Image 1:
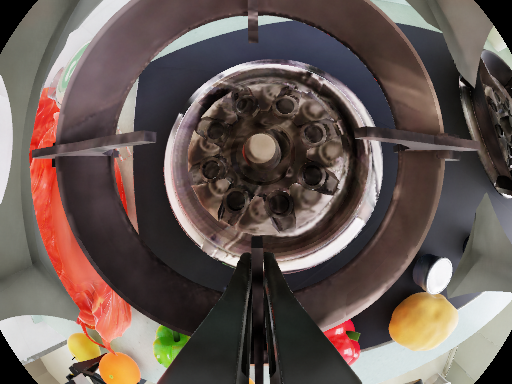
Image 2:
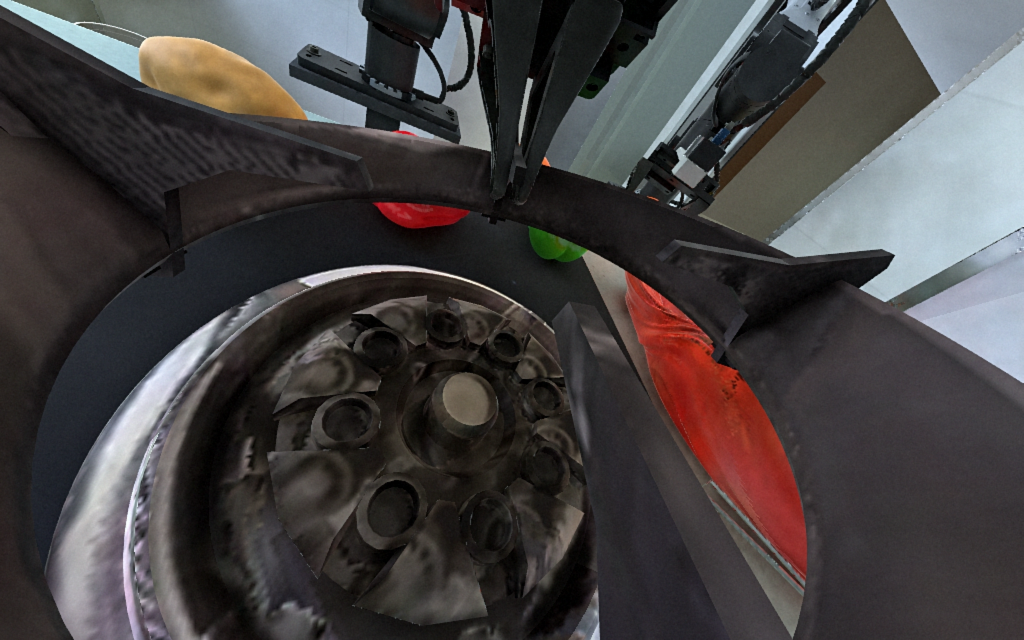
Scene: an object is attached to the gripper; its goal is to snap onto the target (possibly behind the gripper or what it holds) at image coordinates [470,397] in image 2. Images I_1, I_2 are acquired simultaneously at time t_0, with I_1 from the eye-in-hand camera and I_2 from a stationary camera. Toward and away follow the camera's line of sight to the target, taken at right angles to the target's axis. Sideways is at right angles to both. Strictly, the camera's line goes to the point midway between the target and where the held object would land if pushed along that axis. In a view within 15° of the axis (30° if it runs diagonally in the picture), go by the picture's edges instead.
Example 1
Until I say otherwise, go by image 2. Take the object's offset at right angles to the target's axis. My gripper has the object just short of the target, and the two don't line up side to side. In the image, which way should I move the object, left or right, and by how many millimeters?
Right, 7 mm

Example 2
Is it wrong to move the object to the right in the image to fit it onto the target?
No

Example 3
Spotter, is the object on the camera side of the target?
No

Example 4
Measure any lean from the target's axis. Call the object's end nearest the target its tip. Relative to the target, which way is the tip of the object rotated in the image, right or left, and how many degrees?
Right, 11.9 degrees

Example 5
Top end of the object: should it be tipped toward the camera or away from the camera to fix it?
toward

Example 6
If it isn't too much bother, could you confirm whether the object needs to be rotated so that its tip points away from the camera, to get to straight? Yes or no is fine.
Yes
